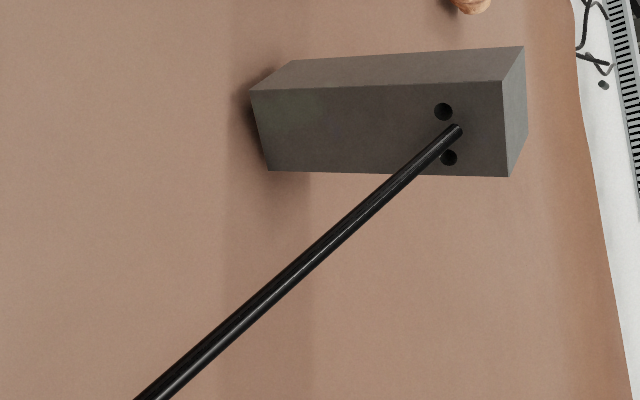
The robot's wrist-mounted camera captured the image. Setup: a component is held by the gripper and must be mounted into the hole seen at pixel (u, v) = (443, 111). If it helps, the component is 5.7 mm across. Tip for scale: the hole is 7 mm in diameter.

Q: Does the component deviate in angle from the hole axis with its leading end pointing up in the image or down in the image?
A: Up
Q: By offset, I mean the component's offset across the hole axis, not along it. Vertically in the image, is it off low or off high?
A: Low
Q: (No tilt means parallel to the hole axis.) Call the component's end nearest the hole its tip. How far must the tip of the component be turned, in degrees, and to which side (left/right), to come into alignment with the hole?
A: 14 degrees, left
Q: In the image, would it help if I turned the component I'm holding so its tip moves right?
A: No
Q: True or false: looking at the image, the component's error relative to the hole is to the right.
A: True
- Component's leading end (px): (455, 130)
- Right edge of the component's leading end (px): (462, 133)
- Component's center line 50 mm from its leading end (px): (374, 202)
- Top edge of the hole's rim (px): (444, 102)
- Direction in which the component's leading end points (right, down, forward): [0.63, -0.51, 0.58]
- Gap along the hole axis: 4.9 mm
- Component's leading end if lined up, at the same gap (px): (439, 116)
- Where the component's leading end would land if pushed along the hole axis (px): (459, 125)
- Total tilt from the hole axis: 16°
